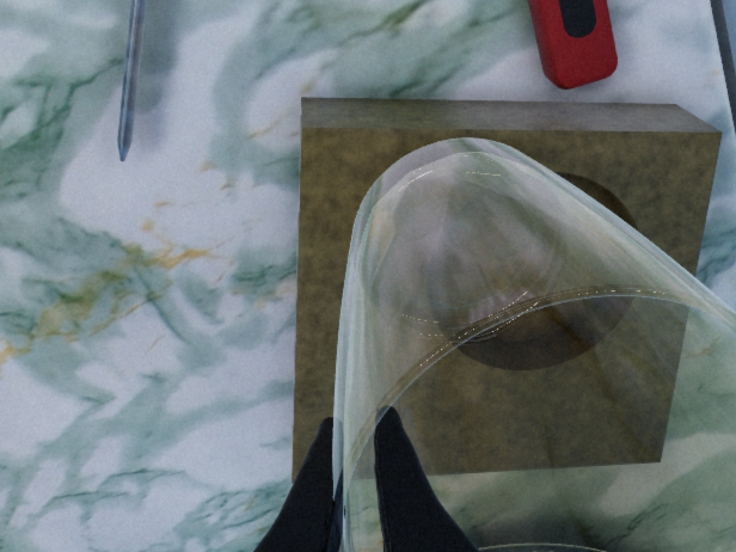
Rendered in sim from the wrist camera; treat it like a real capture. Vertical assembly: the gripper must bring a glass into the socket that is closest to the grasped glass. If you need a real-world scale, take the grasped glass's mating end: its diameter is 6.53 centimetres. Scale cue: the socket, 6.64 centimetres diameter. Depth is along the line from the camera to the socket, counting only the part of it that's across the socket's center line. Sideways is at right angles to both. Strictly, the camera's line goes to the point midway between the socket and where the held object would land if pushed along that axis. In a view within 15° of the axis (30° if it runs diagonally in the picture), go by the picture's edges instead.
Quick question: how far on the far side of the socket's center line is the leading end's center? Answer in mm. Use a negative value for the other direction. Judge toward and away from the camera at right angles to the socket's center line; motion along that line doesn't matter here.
-24.9

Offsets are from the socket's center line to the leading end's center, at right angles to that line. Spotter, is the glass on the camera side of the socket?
Yes

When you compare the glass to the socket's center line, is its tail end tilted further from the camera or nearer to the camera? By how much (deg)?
1° further

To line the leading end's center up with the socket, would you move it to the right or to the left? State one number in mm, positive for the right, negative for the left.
+15.0

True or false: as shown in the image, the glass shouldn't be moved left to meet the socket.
True

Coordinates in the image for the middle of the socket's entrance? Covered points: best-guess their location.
(536, 275)

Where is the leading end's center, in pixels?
(457, 234)

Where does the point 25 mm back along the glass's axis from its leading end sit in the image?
(479, 283)

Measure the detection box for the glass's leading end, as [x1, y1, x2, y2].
[352, 136, 557, 325]

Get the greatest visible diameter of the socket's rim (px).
223

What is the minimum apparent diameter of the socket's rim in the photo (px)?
190

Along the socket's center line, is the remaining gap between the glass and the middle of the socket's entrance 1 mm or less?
yes

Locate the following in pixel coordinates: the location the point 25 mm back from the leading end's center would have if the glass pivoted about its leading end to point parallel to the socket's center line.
(478, 281)

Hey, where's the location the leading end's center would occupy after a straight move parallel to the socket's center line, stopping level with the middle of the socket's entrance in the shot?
(457, 233)
